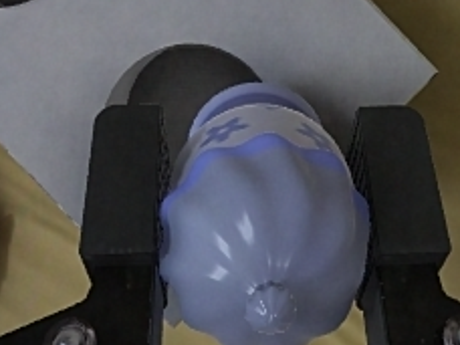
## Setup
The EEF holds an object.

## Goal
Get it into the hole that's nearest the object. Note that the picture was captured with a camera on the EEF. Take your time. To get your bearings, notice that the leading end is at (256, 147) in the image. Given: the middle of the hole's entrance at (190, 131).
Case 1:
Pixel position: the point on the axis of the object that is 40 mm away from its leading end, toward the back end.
(270, 308)
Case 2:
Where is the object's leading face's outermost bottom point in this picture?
(256, 211)
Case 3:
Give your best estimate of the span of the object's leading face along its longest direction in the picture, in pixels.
137 px
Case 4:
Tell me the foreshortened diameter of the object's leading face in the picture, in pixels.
129 px
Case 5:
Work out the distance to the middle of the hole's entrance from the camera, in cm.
11.8 cm
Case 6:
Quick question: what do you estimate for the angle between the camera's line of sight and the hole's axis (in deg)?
8°
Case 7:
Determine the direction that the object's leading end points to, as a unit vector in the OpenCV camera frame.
[-0.04, -0.18, 0.98]
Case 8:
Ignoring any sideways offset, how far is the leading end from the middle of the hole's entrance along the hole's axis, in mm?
Unclear from nearly end-on: probably 0 to 12 mm. A look from the side would settle it.
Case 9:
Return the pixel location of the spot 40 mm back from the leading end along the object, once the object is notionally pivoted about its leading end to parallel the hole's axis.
(264, 212)
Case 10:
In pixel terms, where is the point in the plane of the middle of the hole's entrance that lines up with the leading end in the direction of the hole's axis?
(256, 142)
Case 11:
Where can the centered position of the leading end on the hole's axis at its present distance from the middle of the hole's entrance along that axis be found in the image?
(187, 135)
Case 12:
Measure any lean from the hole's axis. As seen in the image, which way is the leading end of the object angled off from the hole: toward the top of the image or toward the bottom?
top
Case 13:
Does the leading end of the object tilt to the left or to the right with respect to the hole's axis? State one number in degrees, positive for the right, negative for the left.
-1
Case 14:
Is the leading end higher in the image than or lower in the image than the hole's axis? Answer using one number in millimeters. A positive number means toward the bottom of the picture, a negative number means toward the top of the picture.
+1.7
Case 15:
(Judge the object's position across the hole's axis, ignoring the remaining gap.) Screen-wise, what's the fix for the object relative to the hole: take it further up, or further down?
Take it further up on the screen.
